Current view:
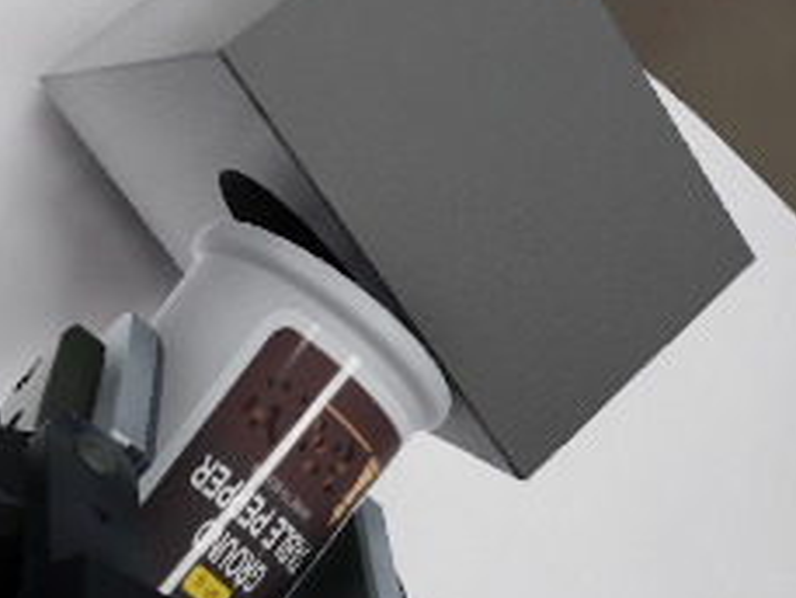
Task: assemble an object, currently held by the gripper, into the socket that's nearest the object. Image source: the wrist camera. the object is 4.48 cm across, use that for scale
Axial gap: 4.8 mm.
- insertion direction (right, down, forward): [0.75, -0.61, 0.24]
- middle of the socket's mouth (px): (310, 280)
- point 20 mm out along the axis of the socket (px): (215, 361)
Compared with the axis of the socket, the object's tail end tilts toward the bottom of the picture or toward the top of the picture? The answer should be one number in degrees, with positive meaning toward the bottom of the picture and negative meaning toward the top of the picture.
10.8
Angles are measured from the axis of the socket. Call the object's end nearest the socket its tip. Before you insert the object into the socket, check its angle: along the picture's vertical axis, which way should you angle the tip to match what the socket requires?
Down
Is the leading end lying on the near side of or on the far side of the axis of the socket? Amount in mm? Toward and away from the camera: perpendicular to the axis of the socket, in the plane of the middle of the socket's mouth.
Hard to tell from this view: somewhere between 18 mm to the near side and 6 mm to the near side. A closer look or another angle would help.
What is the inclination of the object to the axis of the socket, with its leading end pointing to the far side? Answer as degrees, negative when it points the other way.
3.9
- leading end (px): (326, 316)
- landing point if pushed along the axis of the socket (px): (350, 295)
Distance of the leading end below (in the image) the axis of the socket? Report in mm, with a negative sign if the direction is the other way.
6
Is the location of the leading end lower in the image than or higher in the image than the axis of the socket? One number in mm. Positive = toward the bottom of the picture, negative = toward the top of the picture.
6
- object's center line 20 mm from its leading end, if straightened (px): (224, 405)
